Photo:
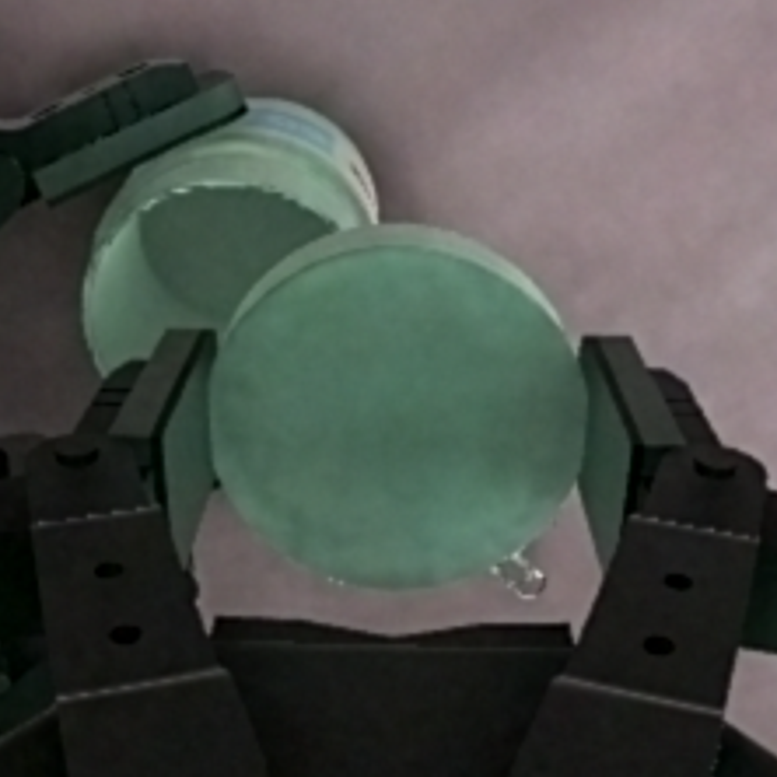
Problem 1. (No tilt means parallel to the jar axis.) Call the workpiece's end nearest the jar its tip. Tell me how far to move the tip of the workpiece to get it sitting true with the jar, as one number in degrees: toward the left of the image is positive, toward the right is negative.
4°

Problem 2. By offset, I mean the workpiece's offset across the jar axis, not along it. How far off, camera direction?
7.5 mm too far from the camera.

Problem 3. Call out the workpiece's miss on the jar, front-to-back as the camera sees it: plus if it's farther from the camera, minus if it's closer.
+7.5 mm

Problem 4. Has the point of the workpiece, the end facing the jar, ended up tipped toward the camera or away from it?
Away from it

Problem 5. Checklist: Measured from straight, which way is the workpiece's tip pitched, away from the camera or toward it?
The tip is pitched 4° away from the camera.

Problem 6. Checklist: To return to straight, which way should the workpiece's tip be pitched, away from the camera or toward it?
The tip should be pitched 4° toward the camera.

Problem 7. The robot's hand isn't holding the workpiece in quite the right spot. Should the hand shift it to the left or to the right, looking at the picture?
It should shift it to the left.
